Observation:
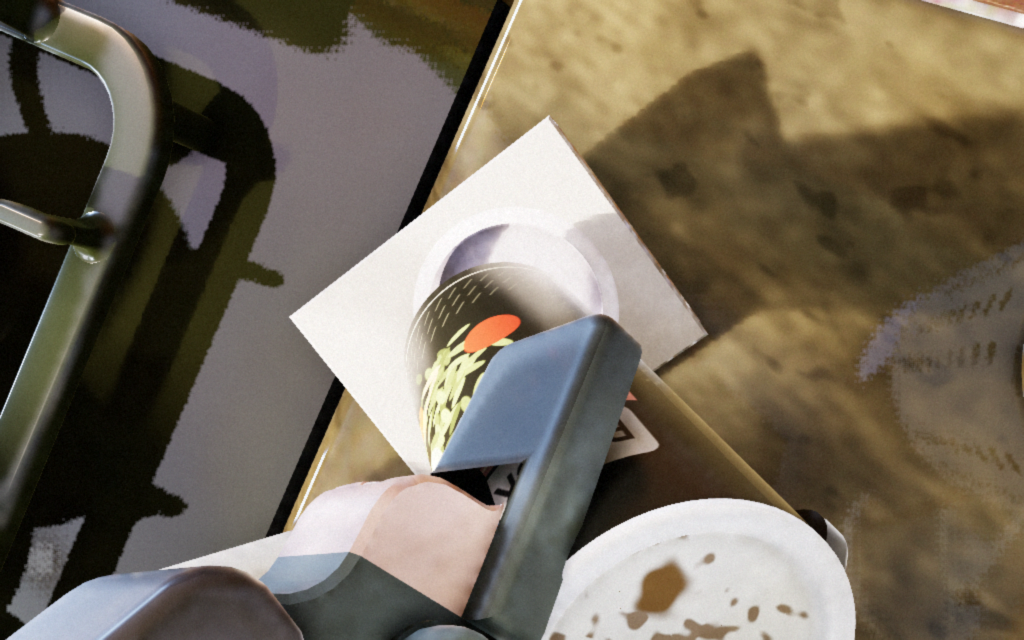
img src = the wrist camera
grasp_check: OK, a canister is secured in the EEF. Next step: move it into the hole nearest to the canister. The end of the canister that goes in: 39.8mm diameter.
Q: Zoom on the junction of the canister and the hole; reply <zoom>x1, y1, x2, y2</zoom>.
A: <zoom>130, 20, 750, 640</zoom>
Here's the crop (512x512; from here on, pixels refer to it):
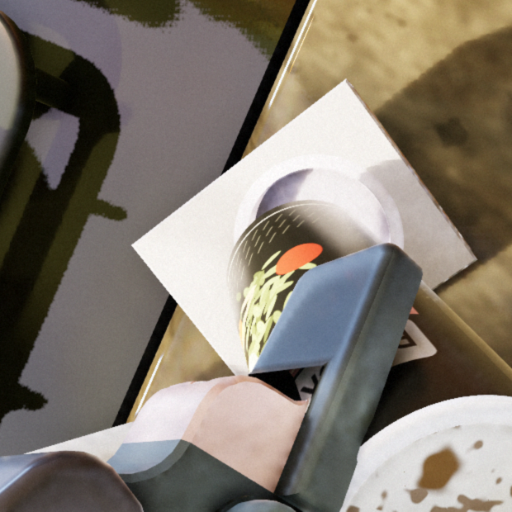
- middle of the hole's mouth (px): (317, 241)
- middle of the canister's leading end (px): (304, 275)
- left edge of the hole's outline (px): (245, 239)
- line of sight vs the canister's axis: 24 deg
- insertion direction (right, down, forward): [0.09, -0.21, 0.97]
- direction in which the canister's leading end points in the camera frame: [-0.22, -0.32, 0.92]
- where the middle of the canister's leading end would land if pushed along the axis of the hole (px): (311, 258)
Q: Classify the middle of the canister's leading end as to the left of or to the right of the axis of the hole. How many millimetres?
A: 1.8 mm left
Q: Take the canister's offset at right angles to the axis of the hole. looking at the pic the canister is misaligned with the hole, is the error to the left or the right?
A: to the left
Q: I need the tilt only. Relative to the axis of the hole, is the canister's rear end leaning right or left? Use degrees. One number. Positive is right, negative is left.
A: 18
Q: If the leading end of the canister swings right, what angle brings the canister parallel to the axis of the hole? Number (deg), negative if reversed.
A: 18
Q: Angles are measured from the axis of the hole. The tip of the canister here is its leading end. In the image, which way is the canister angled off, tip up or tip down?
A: Tip up
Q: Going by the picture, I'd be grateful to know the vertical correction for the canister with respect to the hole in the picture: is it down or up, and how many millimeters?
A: Up, 5.0 mm
